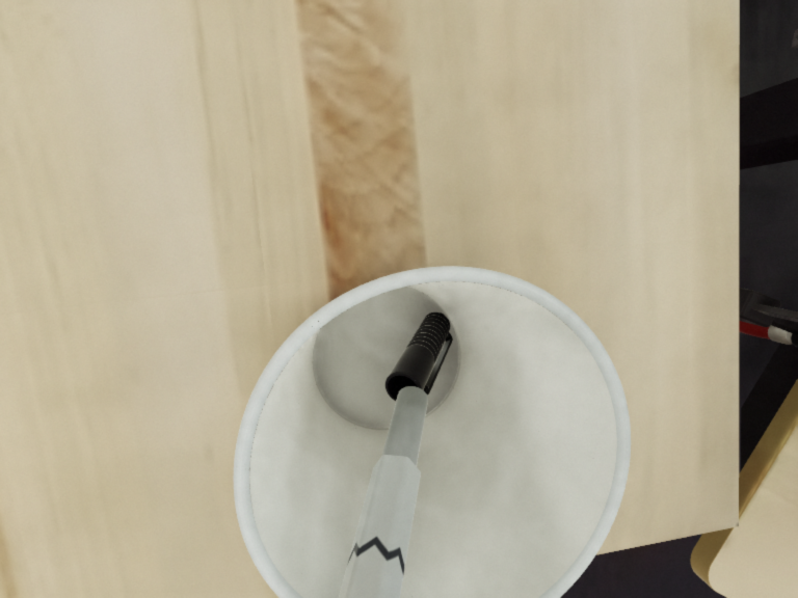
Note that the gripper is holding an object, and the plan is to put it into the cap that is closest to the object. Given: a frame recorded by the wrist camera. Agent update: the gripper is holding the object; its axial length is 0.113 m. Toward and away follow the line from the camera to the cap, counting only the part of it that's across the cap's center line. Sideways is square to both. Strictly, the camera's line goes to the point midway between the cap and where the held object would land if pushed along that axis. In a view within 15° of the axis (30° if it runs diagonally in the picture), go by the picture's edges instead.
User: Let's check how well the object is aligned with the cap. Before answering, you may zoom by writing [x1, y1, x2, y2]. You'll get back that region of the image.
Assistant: [330, 330, 510, 510]
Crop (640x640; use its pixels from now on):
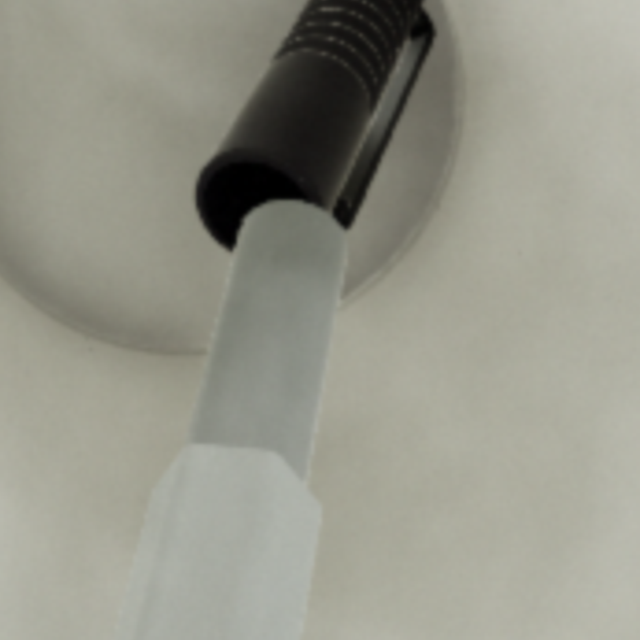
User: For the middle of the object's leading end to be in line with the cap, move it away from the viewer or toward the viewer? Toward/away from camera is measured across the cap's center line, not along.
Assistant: away
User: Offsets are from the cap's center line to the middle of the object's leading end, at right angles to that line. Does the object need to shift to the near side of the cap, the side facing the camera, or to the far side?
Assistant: far
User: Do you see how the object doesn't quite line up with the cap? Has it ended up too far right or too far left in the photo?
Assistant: It's ended up too far right.
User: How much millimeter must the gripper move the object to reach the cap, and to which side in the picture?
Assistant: 4.0 mm to the left
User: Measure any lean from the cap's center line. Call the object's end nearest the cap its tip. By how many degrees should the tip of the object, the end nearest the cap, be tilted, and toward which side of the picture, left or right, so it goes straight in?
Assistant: 9° to the right
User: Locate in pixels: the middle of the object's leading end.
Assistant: (293, 242)
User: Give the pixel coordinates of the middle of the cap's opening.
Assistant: (257, 209)
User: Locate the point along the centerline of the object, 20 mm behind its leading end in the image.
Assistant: (253, 426)
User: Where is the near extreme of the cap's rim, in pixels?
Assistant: (277, 168)
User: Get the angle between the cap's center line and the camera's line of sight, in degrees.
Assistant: 40°
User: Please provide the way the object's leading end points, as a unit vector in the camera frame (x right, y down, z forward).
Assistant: [0.17, -0.48, 0.86]
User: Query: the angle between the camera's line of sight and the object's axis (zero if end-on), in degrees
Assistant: 41°
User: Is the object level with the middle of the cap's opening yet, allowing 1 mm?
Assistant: no
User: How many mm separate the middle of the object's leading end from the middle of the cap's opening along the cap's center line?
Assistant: 12.5 mm
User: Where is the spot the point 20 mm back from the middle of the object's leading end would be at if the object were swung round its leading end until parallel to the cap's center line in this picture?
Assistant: (213, 407)
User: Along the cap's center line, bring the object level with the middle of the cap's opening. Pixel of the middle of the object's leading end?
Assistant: (334, 158)
